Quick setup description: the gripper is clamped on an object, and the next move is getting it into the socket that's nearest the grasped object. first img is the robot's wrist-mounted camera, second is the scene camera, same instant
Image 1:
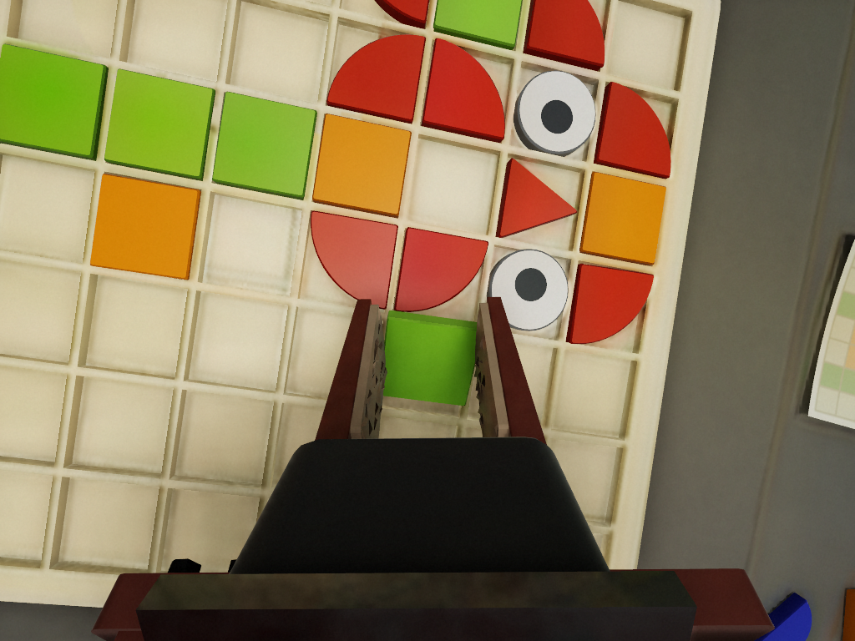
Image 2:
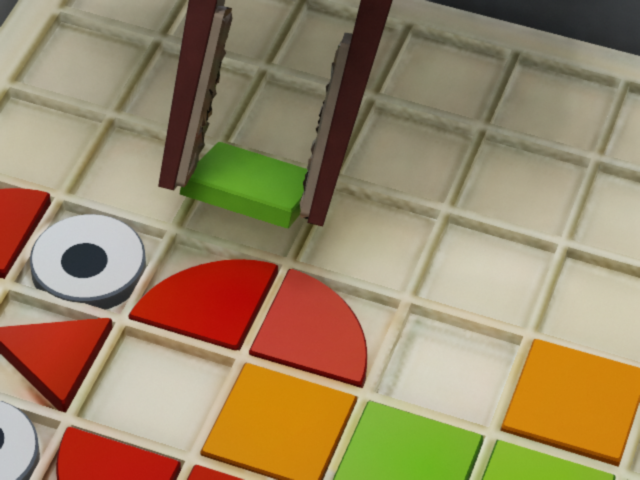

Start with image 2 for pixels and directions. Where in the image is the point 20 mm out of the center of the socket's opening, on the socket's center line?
(254, 141)
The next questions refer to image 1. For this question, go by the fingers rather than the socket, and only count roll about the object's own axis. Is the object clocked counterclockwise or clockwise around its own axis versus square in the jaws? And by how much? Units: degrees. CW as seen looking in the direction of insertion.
Clockwise, 10 deg
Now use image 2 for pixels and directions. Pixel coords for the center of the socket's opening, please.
(254, 201)
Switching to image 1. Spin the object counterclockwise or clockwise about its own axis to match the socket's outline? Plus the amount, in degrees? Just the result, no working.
Clockwise, 2 deg
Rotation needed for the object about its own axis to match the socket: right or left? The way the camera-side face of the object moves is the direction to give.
Right
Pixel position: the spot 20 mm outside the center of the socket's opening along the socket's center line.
(434, 381)
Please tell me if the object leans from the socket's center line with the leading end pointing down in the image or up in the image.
Up
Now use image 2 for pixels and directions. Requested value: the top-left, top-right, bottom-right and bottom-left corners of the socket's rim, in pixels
(223, 148), (327, 177), (286, 257), (179, 226)
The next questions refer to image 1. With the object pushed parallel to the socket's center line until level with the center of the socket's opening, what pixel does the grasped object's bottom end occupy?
(424, 353)
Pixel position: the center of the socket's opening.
(425, 370)
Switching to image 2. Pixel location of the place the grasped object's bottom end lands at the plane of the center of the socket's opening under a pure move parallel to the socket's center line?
(250, 218)
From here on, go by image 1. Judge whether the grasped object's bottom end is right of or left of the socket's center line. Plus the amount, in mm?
Left, 0.2 mm
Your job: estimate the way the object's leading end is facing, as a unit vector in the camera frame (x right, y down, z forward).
[0.01, -0.46, 0.89]
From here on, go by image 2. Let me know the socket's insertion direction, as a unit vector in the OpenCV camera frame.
[-0.02, 0.67, 0.75]
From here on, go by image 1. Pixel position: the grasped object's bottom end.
(428, 356)
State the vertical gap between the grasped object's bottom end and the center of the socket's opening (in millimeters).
8.9 mm
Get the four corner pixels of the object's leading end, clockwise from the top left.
(388, 309), (482, 322), (464, 397), (379, 387)
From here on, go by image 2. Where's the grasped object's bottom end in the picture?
(250, 192)
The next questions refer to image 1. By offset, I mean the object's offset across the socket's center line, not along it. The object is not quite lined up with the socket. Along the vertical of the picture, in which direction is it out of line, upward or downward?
Upward
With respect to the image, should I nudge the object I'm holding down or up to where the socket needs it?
down
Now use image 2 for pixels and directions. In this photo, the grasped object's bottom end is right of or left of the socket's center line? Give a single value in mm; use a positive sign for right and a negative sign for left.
-1.0
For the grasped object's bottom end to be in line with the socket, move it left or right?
Right
